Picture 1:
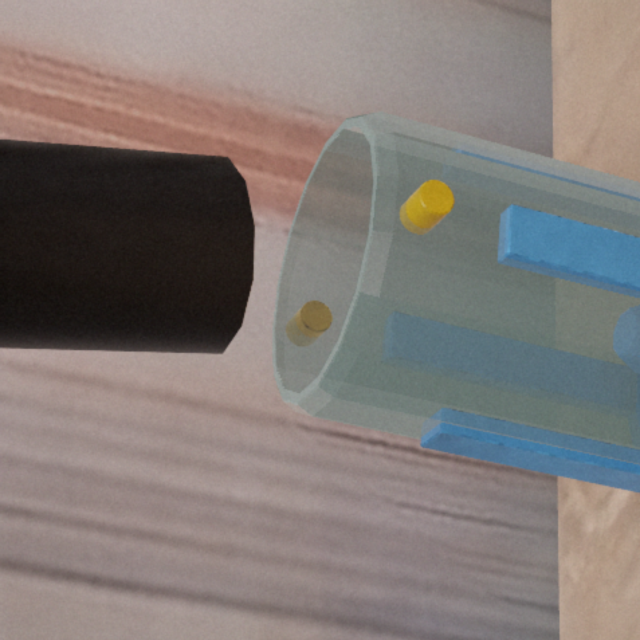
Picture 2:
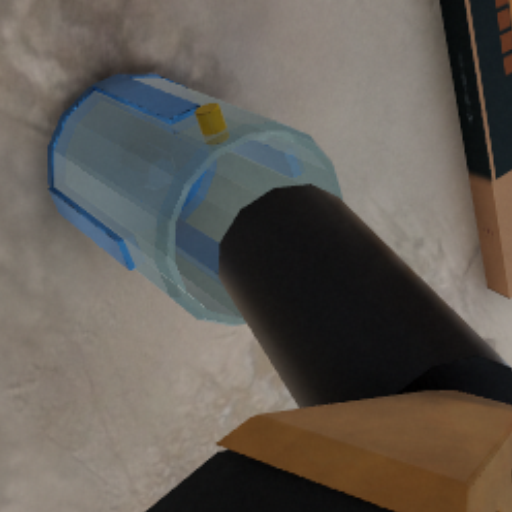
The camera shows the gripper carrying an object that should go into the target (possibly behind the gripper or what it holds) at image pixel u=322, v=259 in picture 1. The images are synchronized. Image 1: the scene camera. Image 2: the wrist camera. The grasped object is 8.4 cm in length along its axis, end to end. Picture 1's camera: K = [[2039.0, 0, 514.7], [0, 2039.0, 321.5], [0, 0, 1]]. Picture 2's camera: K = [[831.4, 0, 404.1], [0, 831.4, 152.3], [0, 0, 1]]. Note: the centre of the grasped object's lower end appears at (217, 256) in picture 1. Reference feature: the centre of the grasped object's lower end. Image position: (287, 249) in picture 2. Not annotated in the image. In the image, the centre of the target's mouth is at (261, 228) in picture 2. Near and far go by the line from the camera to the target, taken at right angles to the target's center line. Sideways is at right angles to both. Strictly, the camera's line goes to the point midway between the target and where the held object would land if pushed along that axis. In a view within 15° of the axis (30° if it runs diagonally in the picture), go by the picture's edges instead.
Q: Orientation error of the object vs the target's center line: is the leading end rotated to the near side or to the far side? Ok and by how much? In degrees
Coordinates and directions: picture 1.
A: 9° to the far side

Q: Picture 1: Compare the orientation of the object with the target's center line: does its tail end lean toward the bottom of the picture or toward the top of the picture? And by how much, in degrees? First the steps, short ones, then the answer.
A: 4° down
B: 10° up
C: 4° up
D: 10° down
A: Leading end at (217, 256)
30 mm back along its center line: (37, 246)
If it were straight, that would be at (35, 213)
The difference has a component of 32.2 px toward the bottom of the picture
At about 6.35 px/mm, that's 32.2 / 6.35 = 5.1 mm
Its tail end leans asin(5.1 / 30) = 10° that way, so its leading end points toward the top of the picture
=> D

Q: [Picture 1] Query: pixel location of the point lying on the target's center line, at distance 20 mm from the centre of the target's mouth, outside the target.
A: (207, 231)

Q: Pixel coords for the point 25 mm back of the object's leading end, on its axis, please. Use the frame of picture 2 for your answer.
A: (332, 306)

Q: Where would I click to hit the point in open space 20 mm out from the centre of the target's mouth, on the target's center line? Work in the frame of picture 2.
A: (306, 254)

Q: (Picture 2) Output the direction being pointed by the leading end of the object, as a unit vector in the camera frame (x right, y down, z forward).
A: [-0.48, -0.37, 0.80]

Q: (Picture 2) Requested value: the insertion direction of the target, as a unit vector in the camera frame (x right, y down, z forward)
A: [-0.64, -0.22, 0.73]

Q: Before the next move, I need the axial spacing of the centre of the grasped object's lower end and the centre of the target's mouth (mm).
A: 17.3

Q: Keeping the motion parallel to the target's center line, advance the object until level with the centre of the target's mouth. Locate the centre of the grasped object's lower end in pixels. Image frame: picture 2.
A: (248, 227)

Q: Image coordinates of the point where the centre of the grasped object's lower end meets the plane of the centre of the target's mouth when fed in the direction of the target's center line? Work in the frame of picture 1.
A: (316, 279)
